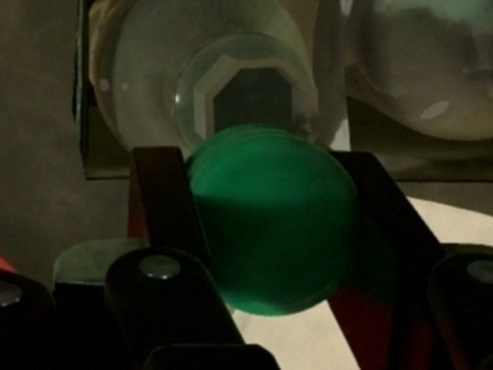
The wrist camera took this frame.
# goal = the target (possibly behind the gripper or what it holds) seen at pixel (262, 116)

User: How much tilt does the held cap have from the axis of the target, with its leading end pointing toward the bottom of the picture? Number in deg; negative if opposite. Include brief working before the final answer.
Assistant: Leading end at x=254, y=206
10 mm back along its center line: x=266, y=219
If it were straight, that would be at x=268, y=222
The difference has a component of 2.9 px toward the top of the picture
At about 6.86 px/mm, that's 2.9 / 6.86 = 0.4 mm
Its back end leans asin(0.4 / 10) = 2° that way, so its leading end points toward the bottom of the picture
Final answer: 2

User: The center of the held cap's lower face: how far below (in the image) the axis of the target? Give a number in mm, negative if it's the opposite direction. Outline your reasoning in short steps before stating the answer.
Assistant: Leading end at x=254, y=206, target at x=262, y=116
Gap along the axis ≈ 16.8 mm
Pushed straight on, it lands at x=233, y=183
Its miss has a component of 67.4 px toward the bottom of the picture
Scale that way ≈ 5.91 px/mm
Offset = 67.4 / 5.91 = 11.4 mm
Final answer: 11.4

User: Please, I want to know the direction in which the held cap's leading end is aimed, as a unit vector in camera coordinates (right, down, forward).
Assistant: [-0.01, -0.06, 1.00]

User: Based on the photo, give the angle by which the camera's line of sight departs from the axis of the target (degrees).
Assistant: 15
